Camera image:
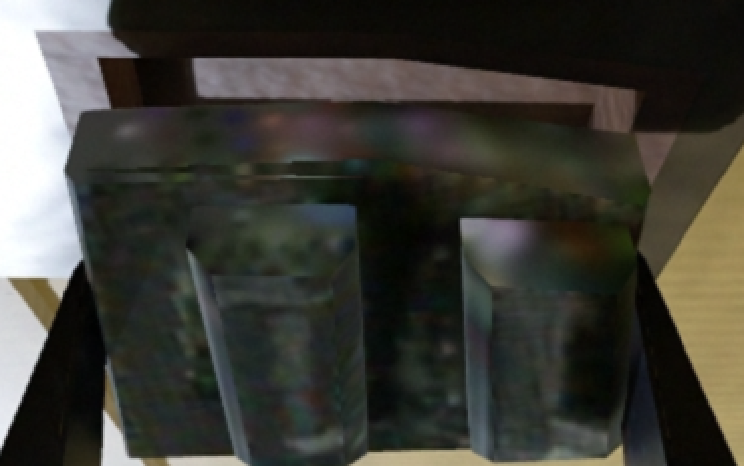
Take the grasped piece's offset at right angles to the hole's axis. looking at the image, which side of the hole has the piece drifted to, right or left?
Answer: left
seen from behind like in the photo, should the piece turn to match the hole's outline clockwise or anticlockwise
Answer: clockwise
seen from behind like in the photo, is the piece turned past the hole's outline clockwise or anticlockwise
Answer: anticlockwise
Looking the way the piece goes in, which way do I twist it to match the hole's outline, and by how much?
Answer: Clockwise, 2°
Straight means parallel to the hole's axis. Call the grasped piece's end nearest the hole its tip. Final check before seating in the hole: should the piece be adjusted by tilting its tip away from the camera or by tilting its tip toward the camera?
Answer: It should be adjusted by tilting its tip 21° toward the camera.
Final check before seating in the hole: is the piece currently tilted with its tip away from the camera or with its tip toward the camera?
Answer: It is tilted with its tip 21° away from the camera.
